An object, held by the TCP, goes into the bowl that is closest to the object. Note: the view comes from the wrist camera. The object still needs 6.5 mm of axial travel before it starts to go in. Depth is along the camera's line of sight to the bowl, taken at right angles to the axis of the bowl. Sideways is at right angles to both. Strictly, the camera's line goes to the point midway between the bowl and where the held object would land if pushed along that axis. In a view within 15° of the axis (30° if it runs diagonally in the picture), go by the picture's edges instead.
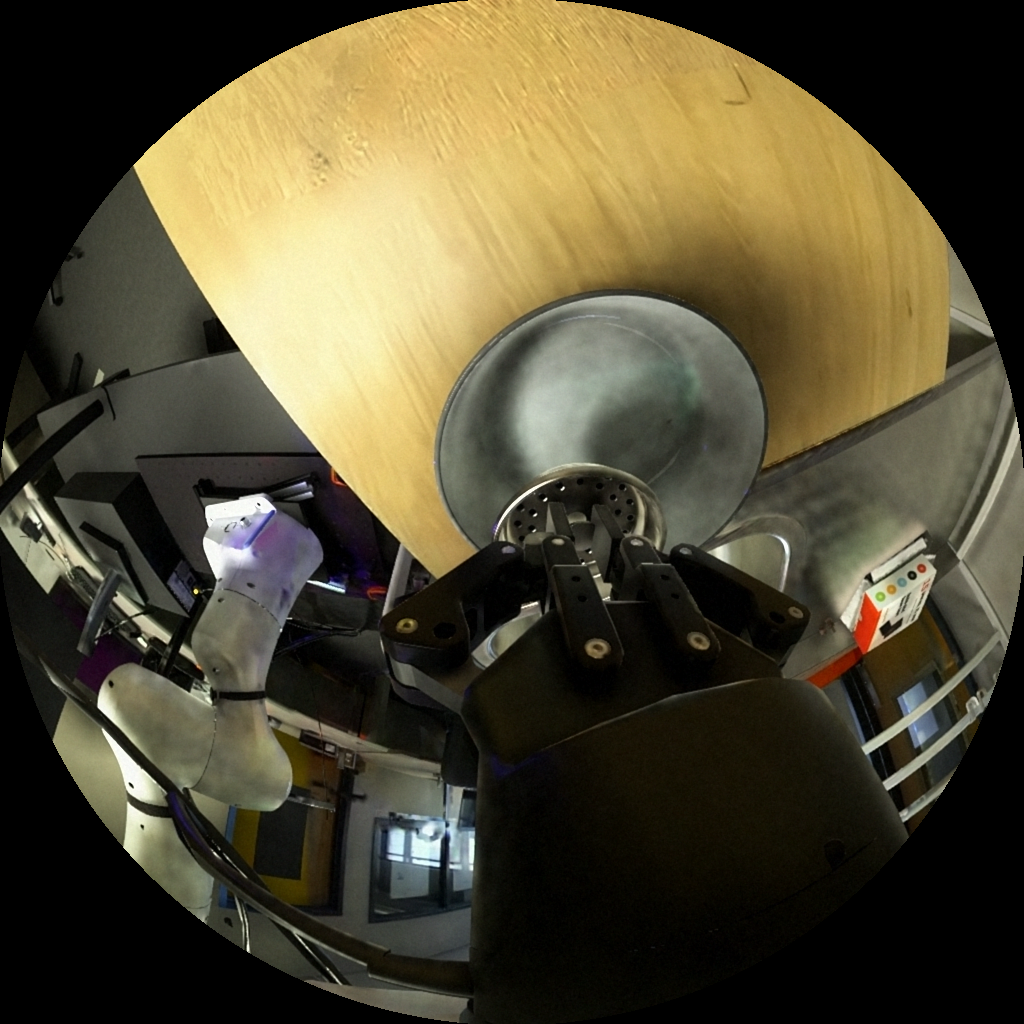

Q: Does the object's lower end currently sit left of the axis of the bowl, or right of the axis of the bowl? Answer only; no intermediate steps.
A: left

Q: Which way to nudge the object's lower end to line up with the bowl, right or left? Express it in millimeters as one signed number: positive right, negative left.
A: 27.7

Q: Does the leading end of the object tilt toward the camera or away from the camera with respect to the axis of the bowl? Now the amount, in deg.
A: away, 5 degrees

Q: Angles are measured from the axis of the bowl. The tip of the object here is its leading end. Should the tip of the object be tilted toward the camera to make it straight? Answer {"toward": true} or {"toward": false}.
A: {"toward": true}

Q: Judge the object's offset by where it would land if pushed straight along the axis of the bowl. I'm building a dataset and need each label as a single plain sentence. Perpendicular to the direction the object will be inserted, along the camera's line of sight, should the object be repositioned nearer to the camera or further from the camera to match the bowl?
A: It should be repositioned nearer to the camera.

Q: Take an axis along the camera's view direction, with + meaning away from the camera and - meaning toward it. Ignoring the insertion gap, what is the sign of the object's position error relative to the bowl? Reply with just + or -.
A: +
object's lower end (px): x=574, y=519
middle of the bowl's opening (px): x=618, y=476
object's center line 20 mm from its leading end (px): x=580, y=545
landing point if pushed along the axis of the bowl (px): x=572, y=511
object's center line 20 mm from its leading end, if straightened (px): x=581, y=548
